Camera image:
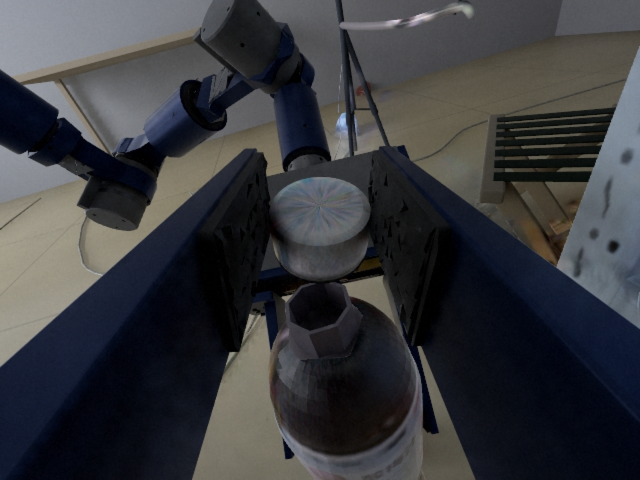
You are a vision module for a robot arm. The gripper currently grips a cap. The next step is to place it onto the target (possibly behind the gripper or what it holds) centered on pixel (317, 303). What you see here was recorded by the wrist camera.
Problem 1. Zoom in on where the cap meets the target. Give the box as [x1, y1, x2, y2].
[240, 160, 460, 380]
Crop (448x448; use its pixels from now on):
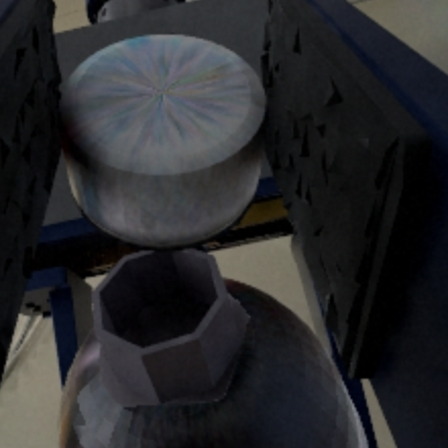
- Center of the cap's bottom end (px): [164, 172]
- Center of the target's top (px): [156, 293]
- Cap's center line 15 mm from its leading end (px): [161, 109]
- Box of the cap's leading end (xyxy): [71, 108, 257, 251]
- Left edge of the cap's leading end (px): [71, 192]
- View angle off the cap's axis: 40 deg
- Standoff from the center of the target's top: 22.1 mm
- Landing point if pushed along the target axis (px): [189, 261]

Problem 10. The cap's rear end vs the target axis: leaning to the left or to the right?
Right

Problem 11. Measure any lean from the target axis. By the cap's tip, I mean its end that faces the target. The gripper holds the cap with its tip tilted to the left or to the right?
The tip is tilted to the left.

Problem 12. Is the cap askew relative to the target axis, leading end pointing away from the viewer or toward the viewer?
Away

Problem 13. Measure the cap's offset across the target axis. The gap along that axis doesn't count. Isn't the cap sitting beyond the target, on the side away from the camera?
Yes

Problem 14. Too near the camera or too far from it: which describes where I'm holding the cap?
Too far from it.
